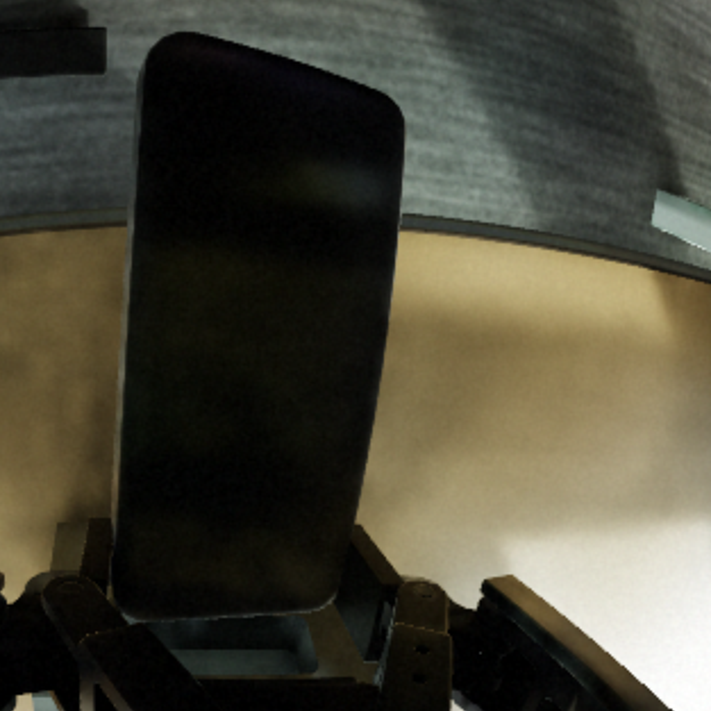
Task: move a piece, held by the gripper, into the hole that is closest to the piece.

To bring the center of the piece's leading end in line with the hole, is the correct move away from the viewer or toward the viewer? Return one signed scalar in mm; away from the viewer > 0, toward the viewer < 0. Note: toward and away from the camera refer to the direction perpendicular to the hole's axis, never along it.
0.3

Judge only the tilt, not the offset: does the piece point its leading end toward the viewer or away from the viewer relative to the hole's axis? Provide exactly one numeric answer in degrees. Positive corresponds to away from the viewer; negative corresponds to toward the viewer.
-11

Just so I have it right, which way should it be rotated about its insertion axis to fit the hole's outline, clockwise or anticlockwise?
Clockwise

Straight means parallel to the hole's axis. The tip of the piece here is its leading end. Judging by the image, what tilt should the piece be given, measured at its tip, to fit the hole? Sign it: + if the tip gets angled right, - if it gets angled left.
-3°

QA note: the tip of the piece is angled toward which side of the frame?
Right

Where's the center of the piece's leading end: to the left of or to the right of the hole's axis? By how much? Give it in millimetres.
Right, 0.9 mm
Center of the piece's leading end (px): (221, 600)
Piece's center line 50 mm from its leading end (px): (241, 434)
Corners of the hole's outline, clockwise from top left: (101, 613), (306, 615), (320, 673), (97, 673)
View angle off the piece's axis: 54°
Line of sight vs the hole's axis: 39°
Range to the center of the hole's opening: 18.8 cm
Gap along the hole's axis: 20.6 mm
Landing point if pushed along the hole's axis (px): (212, 645)
